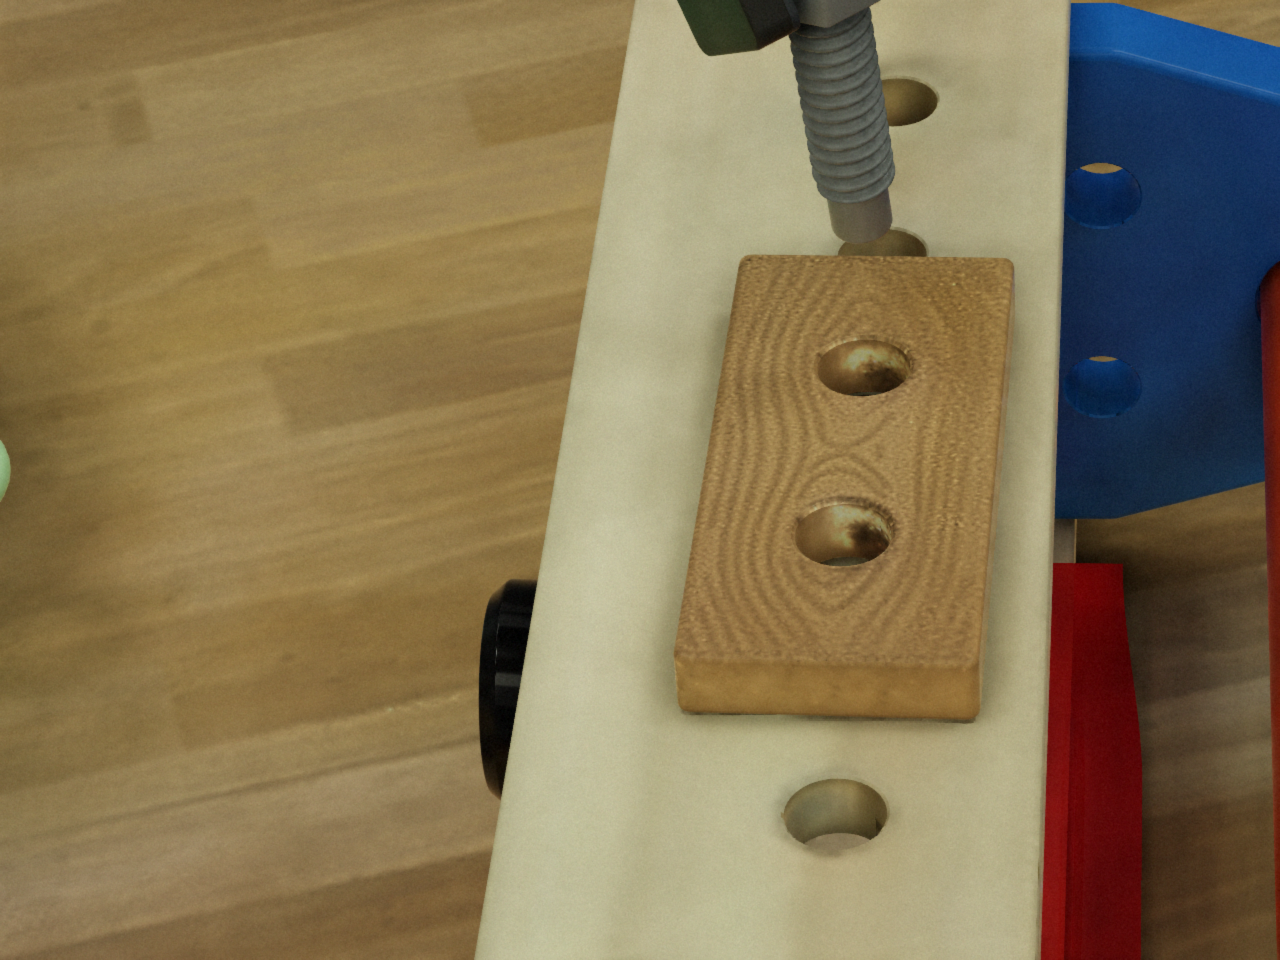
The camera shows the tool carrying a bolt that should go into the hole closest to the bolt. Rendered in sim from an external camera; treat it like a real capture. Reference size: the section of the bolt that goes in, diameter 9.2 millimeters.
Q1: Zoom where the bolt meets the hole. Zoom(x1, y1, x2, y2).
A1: zoom(630, 0, 1120, 490)
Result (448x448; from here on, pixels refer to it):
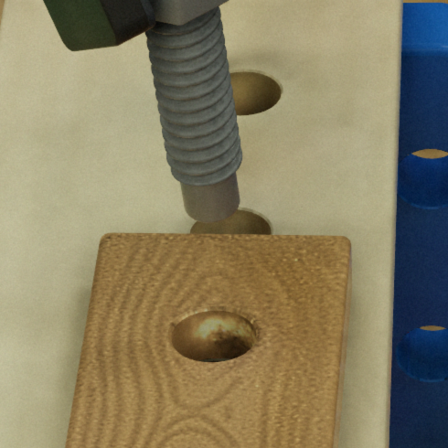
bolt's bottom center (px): [212, 206]
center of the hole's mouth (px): [213, 333]
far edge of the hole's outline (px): [212, 307]
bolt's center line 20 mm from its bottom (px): [196, 104]
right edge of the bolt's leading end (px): [240, 202]
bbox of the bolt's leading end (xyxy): [184, 187, 240, 225]
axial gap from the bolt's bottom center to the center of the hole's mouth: 25.7 mm
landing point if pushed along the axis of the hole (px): [219, 340]

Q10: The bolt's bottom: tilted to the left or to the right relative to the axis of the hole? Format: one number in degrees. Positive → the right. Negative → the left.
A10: +4.9

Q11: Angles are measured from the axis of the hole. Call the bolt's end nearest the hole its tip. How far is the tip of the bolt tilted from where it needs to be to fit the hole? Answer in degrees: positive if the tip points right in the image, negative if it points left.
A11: +4.9°

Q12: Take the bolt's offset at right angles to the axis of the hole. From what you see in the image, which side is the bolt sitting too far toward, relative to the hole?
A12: The right

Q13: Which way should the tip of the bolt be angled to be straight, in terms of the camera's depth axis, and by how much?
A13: Toward the camera, 4.9°

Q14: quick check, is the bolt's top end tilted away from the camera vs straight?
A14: no

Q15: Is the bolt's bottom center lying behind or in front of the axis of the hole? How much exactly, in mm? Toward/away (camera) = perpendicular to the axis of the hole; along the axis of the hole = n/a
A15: 1.8 mm in front

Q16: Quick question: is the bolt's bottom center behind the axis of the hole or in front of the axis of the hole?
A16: in front
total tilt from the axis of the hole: 7.0°
